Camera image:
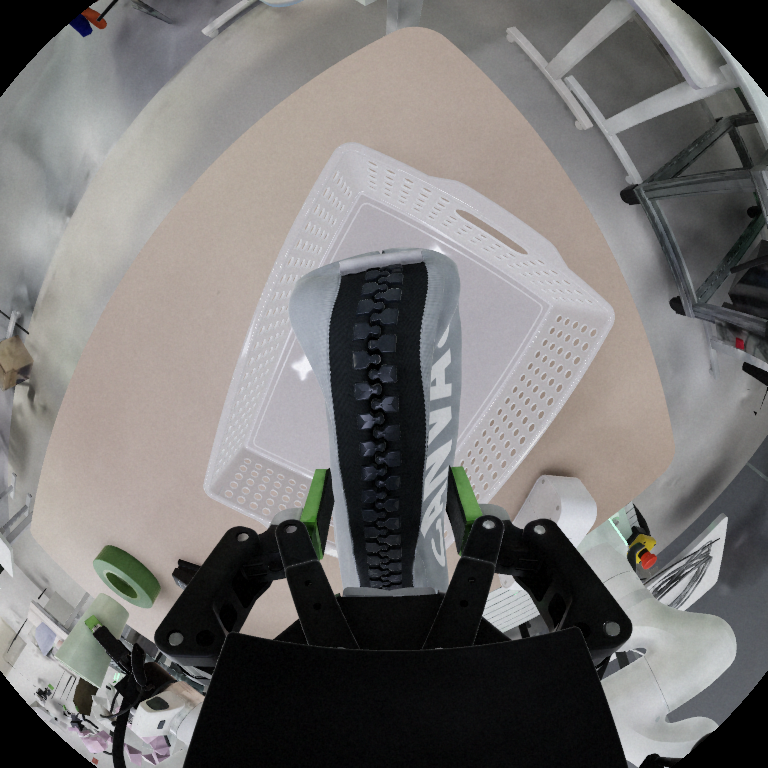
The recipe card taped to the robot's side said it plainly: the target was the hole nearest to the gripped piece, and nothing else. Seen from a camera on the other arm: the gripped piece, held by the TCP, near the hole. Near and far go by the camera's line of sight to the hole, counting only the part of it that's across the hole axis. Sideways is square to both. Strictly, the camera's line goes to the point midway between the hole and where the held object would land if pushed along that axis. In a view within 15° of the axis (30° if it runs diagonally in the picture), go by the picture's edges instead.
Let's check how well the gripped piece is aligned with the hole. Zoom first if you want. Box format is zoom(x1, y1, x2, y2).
zoom(70, 560, 170, 660)
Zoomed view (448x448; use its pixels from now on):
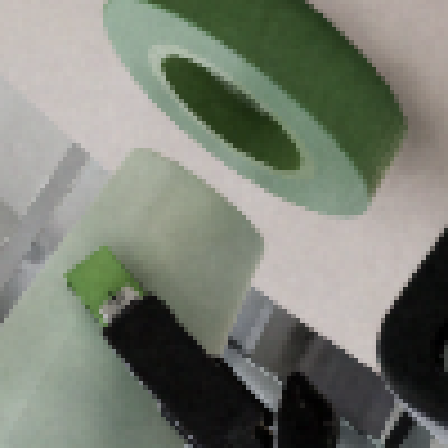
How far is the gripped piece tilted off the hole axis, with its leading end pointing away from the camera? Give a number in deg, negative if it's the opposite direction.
-1
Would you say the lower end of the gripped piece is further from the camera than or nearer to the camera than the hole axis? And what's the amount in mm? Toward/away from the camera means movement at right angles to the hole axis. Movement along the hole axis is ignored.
Hard to tell from this view: probably between 2.0 mm further and 27.0 mm further. I'd look again from closer, or from another side.
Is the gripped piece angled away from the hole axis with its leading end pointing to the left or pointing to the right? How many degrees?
1 deg left
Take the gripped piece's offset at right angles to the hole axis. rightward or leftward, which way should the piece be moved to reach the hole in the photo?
leftward
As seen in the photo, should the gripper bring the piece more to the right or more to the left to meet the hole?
It should bring it more to the left.
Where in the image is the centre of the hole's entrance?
[230, 115]
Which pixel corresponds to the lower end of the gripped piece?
[198, 199]
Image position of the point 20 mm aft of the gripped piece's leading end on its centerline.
[177, 235]
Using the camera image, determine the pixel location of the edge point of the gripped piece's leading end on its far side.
[189, 214]
